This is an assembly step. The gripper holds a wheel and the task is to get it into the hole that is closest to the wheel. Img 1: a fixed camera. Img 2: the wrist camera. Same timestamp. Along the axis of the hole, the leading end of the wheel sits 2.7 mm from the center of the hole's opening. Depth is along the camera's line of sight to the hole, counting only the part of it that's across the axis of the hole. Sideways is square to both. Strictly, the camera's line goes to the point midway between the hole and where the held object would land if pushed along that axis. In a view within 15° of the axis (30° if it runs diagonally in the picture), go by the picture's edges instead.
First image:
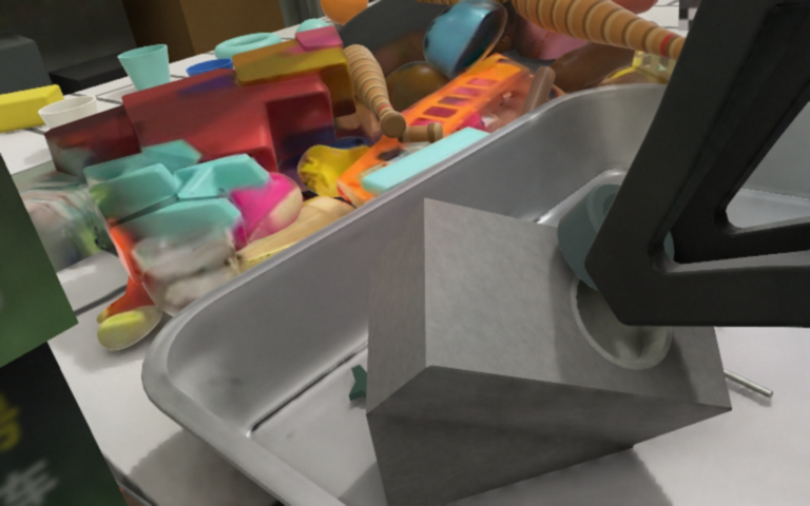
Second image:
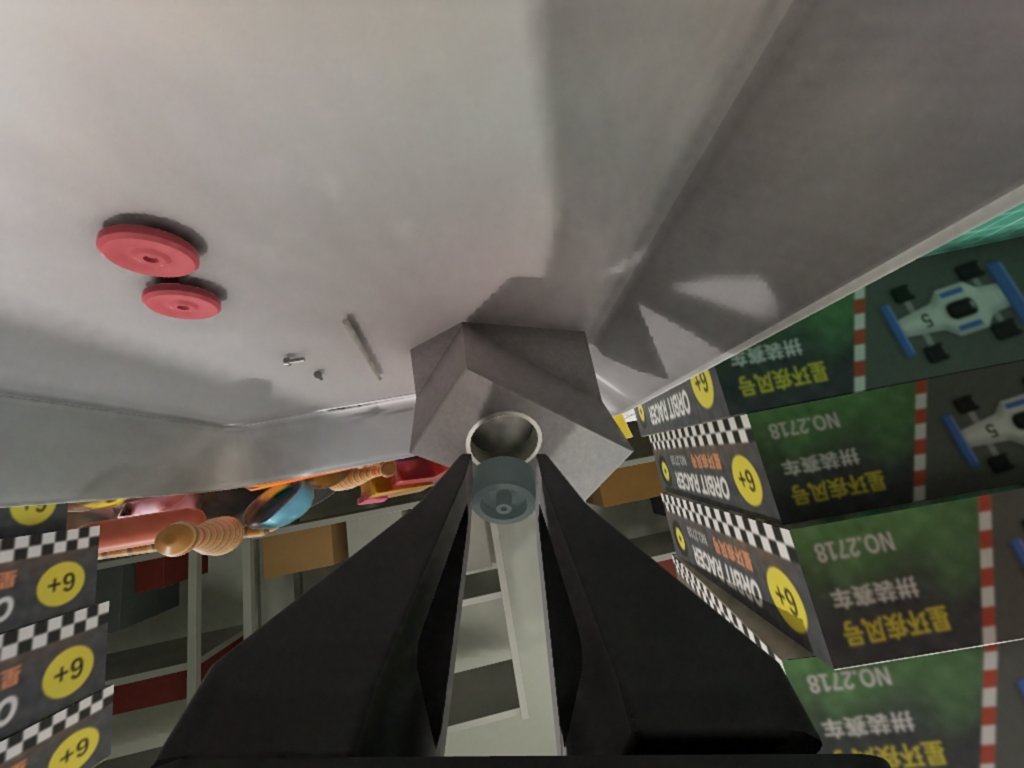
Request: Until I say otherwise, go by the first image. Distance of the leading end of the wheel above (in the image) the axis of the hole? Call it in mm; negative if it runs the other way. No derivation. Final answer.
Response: 12.3
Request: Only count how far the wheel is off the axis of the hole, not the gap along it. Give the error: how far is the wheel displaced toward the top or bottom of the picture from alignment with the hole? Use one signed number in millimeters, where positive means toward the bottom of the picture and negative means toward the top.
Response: -12.3 mm
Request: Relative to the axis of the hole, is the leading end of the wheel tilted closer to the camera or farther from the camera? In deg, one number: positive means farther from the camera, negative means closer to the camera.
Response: -8
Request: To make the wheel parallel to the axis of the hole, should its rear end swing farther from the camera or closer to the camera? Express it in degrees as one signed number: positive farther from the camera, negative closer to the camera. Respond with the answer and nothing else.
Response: -8
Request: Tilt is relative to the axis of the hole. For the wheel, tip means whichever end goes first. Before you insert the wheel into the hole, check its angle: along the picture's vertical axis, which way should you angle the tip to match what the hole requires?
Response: Up
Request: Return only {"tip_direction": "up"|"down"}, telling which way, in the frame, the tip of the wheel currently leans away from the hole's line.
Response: {"tip_direction": "down"}
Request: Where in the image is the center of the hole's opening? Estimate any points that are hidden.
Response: (622,311)
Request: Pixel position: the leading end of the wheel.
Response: (597,254)
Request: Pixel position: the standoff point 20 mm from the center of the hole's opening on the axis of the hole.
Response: (691,269)
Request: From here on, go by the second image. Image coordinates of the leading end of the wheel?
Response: (504,477)
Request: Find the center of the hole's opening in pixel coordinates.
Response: (504,442)
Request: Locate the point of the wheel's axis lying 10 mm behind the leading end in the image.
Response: (503,502)
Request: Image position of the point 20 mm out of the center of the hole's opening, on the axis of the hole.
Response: (514,489)
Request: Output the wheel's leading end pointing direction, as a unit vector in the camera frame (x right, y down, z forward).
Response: [-0.01, -0.57, 0.82]
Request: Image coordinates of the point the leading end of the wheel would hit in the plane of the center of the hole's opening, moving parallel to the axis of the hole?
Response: (503,471)
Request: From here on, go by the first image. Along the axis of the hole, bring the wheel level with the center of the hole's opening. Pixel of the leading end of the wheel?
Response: (589,260)
